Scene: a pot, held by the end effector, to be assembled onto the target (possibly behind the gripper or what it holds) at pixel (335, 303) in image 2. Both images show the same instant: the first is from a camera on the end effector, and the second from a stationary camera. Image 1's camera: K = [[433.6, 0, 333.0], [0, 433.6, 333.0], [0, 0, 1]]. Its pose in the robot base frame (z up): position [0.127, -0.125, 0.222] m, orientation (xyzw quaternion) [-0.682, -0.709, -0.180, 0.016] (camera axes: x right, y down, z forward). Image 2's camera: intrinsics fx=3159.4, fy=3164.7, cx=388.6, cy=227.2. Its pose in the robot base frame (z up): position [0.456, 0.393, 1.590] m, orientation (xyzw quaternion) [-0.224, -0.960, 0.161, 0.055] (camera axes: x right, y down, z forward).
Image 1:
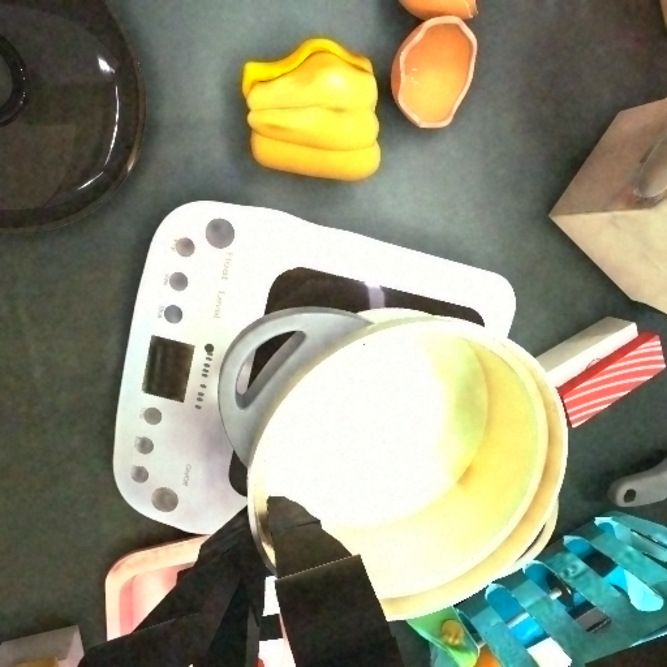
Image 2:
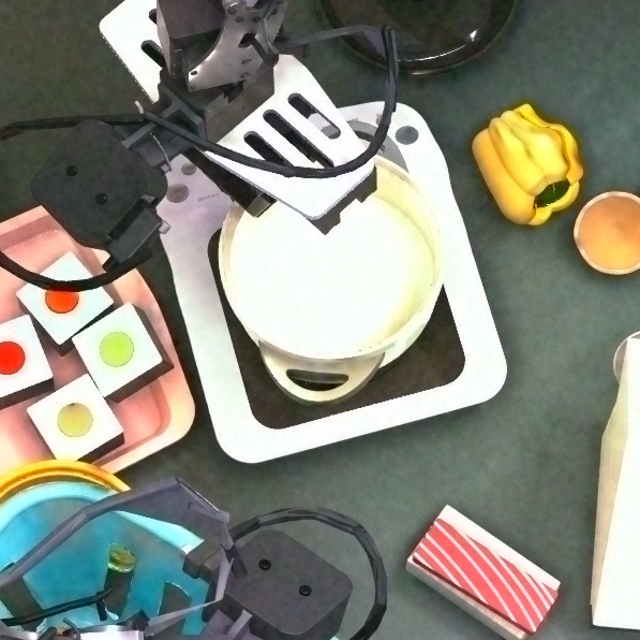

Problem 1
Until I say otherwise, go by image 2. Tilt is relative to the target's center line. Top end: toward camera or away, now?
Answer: away

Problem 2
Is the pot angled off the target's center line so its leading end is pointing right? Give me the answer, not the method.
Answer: Yes

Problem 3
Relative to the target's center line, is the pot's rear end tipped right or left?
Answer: Left

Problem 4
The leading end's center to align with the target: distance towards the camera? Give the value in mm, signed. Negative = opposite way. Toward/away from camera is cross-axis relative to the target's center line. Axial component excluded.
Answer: 1

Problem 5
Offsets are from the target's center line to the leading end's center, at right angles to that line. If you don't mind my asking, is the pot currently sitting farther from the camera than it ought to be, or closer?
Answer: farther
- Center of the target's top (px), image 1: [361, 401]
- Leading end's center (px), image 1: [371, 412]
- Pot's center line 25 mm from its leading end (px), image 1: [389, 439]
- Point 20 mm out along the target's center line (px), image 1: [376, 418]
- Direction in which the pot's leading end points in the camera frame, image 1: [-0.21, -0.26, 0.94]
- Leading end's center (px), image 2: [336, 291]
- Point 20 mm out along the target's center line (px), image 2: [335, 291]
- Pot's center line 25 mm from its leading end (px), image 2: [334, 273]
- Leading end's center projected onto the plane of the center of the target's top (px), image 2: [335, 300]
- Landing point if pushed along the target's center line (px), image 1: [360, 400]

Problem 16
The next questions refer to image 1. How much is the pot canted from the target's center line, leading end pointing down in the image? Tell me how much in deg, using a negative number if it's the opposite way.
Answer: -2

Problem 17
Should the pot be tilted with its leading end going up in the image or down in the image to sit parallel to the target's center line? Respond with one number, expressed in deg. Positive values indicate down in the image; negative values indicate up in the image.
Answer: 2
